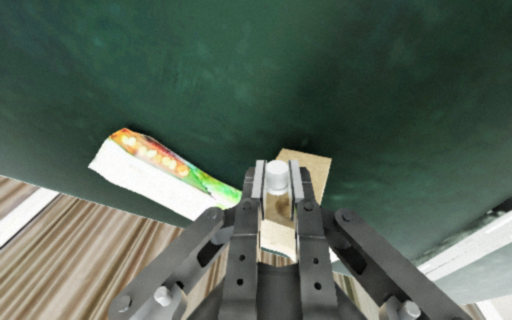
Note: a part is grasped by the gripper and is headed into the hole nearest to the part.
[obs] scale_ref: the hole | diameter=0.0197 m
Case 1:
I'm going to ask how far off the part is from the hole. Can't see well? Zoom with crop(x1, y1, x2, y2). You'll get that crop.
crop(240, 150, 340, 250)
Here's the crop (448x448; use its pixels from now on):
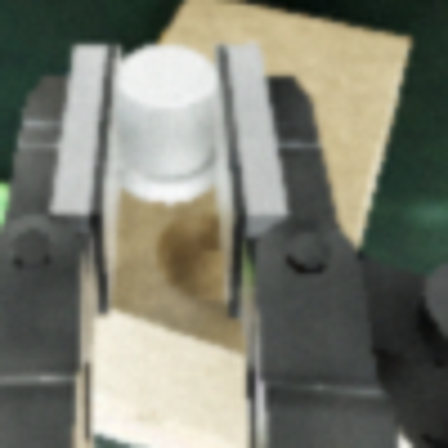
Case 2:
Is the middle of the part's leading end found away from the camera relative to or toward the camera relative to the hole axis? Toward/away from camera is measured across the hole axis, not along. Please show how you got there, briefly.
Leading end at [164, 161], hole at [210, 253]
Gap along the axis ≈ 26.6 mm
Pushed straight in, it lands at [163, 263]
Its miss has a component of 12.7 px toward the camera
Scale that way ≈ 4.41 px/mm
Offset = 12.7 / 4.41 = 2.9 mm
=> toward
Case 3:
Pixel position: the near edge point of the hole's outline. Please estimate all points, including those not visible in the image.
[209, 299]
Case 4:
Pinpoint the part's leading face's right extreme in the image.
[221, 165]
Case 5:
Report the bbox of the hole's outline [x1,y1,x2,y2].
[156, 212, 265, 299]
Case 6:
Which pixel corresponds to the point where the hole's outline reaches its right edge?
[265, 257]
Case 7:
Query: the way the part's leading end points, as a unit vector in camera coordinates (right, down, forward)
[0.05, 0.79, 0.62]
